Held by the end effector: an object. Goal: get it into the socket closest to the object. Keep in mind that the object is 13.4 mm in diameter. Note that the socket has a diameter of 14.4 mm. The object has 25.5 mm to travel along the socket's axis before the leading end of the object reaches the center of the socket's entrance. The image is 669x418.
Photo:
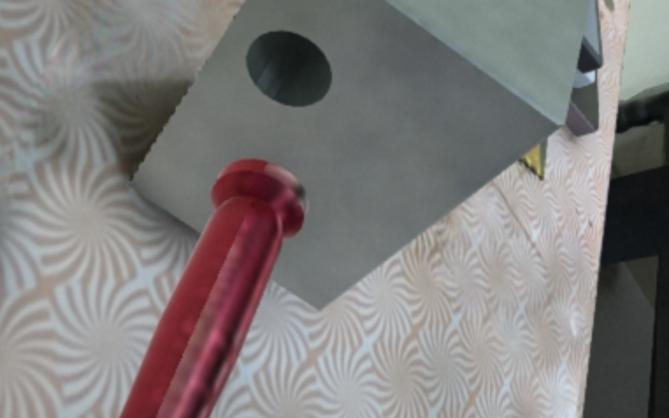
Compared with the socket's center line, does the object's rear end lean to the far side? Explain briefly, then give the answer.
If it were straight, the object would be seen about 49° from end-on
It's seen about 46° from end-on
Its rear end leans 49 - 46 = 3° to the near side, so its leading end points to the far side
Answer: No

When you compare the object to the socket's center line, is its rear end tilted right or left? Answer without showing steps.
Right
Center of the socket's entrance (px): (288, 70)
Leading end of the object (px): (264, 191)
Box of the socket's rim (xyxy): [246, 30, 331, 106]
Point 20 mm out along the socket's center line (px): (243, 149)
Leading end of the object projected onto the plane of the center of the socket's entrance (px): (319, 84)
